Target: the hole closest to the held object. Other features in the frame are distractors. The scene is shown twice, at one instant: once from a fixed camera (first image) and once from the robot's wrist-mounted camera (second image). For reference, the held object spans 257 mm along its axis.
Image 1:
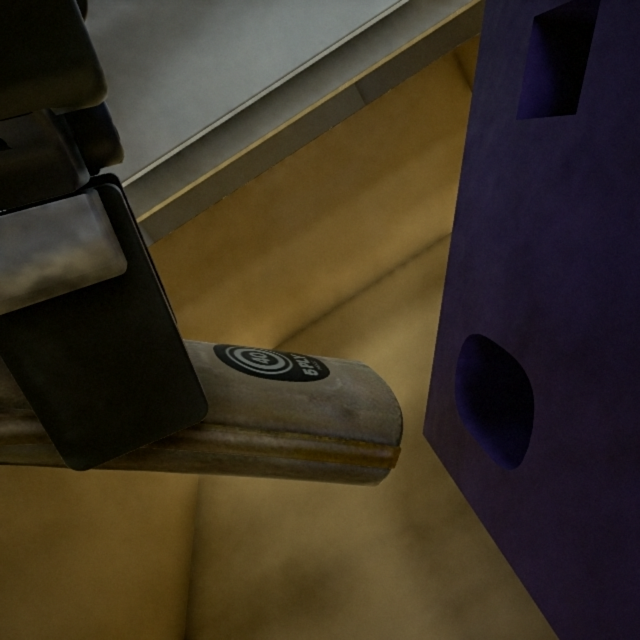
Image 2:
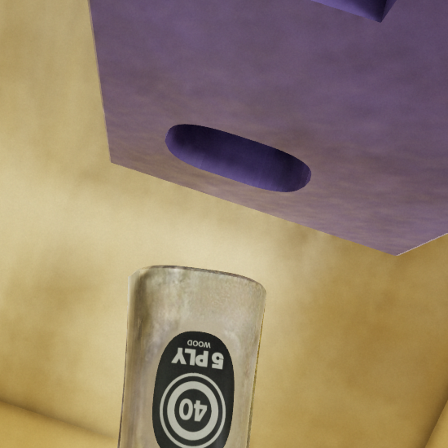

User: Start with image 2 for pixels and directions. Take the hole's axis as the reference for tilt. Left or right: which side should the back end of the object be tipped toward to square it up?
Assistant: Left

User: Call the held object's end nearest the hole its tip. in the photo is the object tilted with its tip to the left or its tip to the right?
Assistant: left

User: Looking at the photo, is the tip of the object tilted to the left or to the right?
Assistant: To the left.

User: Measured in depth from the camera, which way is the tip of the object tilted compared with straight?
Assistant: Away from the camera

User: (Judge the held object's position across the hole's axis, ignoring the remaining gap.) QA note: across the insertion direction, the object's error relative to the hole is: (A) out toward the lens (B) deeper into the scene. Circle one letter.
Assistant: B
